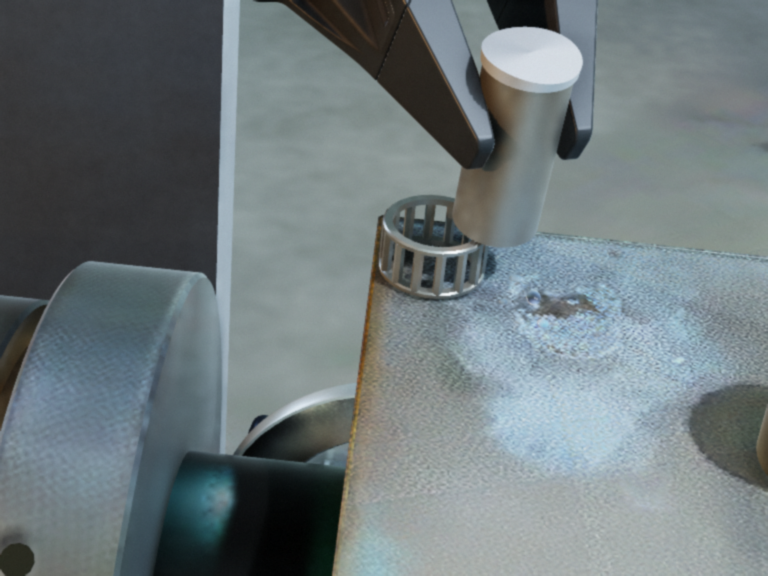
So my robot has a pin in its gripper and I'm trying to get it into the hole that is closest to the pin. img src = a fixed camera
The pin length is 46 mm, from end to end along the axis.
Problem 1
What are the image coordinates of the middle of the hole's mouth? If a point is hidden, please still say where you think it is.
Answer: [437, 222]

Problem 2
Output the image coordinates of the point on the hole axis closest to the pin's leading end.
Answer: [437, 218]

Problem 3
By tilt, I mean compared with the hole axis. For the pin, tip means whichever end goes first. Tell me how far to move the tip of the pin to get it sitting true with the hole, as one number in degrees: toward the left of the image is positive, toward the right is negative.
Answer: -3.5°

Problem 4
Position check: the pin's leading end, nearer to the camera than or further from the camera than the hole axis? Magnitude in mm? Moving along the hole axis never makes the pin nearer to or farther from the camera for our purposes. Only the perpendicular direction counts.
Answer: further, 2 mm

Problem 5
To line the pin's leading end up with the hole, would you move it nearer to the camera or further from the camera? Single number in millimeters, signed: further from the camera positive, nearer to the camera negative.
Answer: -2

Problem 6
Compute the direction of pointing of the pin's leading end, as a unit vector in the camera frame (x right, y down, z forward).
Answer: [-0.13, 0.75, 0.65]

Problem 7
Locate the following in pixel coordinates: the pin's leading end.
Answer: [494, 221]

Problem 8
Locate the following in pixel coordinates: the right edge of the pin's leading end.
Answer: [537, 229]

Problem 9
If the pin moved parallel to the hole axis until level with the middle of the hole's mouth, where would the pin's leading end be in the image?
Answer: [493, 225]

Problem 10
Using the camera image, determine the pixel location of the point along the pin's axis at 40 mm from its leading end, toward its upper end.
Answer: [527, 75]

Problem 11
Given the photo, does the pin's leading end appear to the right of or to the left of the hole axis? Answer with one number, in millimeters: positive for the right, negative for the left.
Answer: 13

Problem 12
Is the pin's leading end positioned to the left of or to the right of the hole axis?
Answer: right

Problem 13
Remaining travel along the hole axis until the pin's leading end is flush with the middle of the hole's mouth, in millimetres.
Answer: 1 mm
